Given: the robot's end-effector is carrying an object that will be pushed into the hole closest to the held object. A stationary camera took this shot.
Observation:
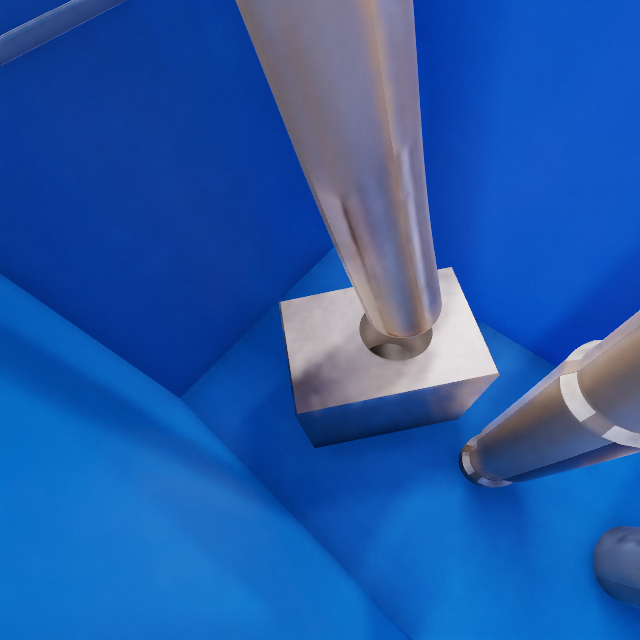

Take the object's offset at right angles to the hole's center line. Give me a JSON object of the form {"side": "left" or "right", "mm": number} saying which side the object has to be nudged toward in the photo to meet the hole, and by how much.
{"side": "left", "mm": 1.2}

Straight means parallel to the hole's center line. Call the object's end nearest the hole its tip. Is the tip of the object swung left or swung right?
It's swung right.
